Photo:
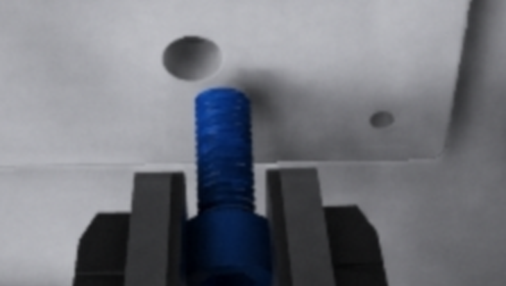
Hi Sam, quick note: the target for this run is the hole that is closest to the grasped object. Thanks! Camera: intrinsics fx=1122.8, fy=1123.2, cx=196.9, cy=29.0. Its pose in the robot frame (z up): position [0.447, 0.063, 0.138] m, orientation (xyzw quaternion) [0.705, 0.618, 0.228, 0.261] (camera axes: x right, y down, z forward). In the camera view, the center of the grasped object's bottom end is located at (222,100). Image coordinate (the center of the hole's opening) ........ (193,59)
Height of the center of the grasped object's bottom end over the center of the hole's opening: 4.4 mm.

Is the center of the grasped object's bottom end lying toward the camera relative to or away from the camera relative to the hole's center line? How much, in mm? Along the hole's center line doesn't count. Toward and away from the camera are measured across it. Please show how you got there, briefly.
Leading end at (222,100), hole at (193,59)
Gap along the axis ≈ 4.4 mm
Pushed straight in, it lands at (222,79)
Its miss has a component of 20.4 px away from the camera
Scale that way ≈ 4.9 px/mm
Offset = 20.4 / 4.9 = 4.2 mm
Final answer: 4.2 mm away
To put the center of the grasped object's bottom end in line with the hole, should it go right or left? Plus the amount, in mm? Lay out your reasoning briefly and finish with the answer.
Leading end at (222,100), hole at (193,59)
Gap along the axis ≈ 4.4 mm
Pushed straight in, it lands at (222,79)
Its miss has a component of 28.9 px right
Scale that way ≈ 6.65 px/mm
Offset = 28.9 / 6.65 = 4.3 mm
Final answer: 4.3 mm left
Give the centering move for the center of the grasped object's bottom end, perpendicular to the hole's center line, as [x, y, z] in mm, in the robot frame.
[-4.7, -3.8, 0.0]
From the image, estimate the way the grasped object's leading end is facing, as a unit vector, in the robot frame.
[-0.28, 0.02, -0.96]
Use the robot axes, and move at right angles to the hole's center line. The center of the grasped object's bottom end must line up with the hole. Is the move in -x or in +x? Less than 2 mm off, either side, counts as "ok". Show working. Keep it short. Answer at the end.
Move right ≈ -4.3 mm, along [0.12, 0.99, 0.00]
Move away from the camera ≈ -4.2 mm, along [0.99, -0.12, 0.00]
x: -4.3 × 0.12 + -4.2 × 0.99 = -4.7 mm
Final answer: -x
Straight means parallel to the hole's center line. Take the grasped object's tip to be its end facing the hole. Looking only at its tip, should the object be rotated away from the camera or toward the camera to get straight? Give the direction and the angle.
Away from the camera, 16°
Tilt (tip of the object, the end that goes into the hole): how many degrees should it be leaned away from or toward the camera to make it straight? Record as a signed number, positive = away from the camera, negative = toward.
16°
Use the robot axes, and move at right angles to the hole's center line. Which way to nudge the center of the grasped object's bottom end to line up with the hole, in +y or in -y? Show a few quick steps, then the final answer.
Move right ≈ -4.3 mm, along [0.12, 0.99, 0.00]
Move away from the camera ≈ -4.2 mm, along [0.99, -0.12, 0.00]
y: -4.3 × 0.99 + -4.2 × -0.12 = -3.8 mm
Final answer: -y
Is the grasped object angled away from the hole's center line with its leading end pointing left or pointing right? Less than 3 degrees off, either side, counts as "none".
none
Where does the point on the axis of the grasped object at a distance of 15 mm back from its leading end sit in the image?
(225,193)
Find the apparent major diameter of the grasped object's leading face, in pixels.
56
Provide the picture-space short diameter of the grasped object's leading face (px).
28
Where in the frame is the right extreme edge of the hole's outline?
(223,59)
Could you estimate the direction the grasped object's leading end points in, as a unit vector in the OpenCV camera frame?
[-0.02, -0.84, 0.55]
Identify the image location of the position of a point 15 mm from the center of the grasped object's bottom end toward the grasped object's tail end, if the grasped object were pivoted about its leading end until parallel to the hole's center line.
(224,176)
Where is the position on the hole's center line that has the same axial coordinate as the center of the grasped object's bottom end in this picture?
(192,80)
